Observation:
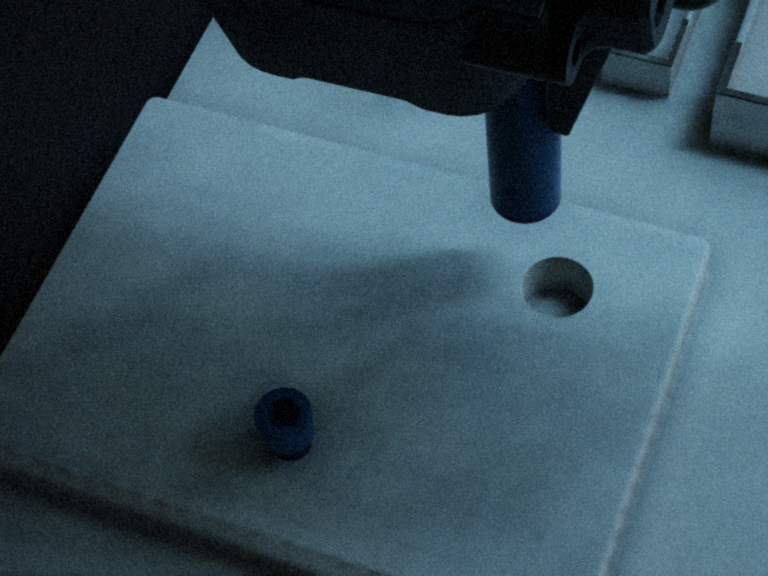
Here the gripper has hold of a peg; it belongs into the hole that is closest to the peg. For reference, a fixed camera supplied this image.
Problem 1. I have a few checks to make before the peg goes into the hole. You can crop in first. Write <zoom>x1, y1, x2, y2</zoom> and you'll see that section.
<zoom>350, 110, 660, 420</zoom>
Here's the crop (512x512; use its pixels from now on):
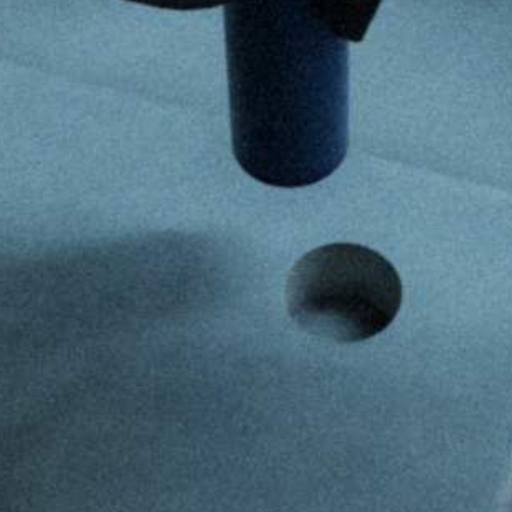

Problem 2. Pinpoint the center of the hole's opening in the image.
(342, 291)

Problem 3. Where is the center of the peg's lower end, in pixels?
(290, 142)

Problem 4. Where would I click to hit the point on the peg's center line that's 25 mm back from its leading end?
(286, 26)

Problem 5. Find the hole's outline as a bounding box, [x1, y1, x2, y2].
[283, 242, 400, 341]

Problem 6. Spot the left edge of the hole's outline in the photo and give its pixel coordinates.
(282, 291)

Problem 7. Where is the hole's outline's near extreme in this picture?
(342, 342)

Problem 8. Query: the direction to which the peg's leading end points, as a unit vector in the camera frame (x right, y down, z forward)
[0.09, 0.55, 0.83]

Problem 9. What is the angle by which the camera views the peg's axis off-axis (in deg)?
37 degrees

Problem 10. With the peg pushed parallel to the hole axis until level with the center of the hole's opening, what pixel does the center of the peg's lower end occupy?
(291, 247)

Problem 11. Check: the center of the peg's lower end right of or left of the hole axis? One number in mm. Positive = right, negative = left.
-7

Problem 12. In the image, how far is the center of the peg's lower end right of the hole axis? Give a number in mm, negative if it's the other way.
-7

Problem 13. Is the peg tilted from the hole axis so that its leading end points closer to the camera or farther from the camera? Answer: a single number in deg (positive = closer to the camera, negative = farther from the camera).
1

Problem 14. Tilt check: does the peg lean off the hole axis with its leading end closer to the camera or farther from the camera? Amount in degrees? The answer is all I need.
Closer, 1 degree

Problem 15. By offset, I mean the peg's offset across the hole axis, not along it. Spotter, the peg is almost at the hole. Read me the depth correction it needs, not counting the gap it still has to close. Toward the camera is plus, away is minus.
+8 mm
